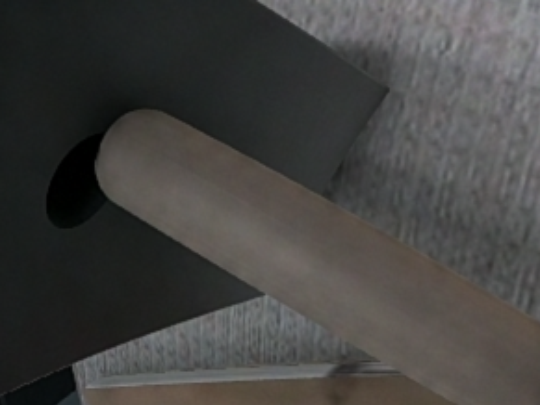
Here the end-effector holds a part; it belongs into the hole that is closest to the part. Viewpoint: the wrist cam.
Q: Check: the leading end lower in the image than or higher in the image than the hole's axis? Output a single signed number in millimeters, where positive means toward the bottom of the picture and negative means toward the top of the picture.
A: -7.3
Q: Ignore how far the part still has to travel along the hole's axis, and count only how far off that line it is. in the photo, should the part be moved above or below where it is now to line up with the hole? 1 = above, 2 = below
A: 2
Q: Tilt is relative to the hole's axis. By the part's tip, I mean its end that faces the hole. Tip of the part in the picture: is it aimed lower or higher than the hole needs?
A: lower
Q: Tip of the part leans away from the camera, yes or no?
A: Yes
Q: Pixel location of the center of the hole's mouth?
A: (85, 181)
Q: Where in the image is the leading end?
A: (119, 146)
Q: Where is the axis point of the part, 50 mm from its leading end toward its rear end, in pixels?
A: (377, 284)
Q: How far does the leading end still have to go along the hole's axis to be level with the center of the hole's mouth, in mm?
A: 1.6 mm
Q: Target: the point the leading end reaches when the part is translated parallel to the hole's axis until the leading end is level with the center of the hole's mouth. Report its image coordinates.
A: (113, 142)
